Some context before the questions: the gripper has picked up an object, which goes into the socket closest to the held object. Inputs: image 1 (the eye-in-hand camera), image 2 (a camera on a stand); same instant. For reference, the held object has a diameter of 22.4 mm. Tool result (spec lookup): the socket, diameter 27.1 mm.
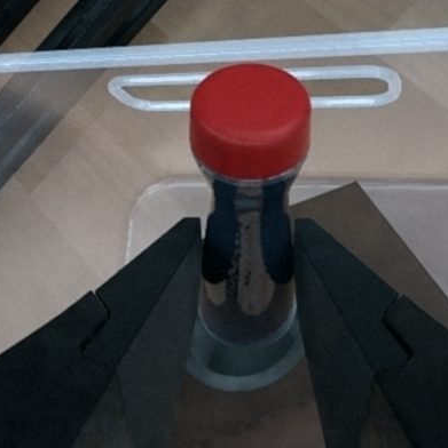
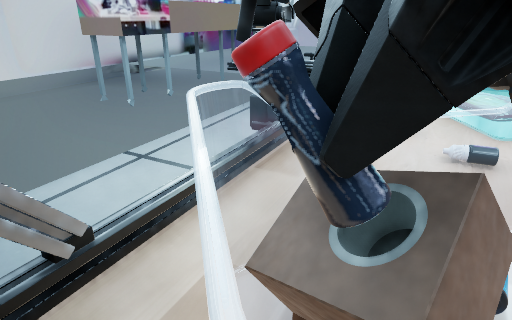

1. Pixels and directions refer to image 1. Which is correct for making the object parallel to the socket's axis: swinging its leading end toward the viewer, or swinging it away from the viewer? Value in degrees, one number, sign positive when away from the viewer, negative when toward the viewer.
-10

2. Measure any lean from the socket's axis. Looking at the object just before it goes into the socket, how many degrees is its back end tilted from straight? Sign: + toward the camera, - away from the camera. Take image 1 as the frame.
+10°

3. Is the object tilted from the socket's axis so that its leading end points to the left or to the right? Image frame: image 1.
left

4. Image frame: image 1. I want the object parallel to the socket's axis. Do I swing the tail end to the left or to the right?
left
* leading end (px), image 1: (246, 304)
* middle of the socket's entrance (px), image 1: (242, 323)
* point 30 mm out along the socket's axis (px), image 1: (216, 241)
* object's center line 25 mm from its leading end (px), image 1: (247, 243)
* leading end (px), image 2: (359, 206)
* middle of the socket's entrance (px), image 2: (374, 221)
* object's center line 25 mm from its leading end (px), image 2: (321, 144)
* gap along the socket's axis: 7.0 mm
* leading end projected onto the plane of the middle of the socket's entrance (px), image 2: (368, 219)
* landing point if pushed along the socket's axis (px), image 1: (251, 321)

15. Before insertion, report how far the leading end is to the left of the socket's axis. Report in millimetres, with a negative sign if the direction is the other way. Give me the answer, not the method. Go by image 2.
1.0

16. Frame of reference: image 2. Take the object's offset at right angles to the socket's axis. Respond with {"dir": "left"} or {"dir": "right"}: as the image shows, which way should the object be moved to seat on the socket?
{"dir": "right"}
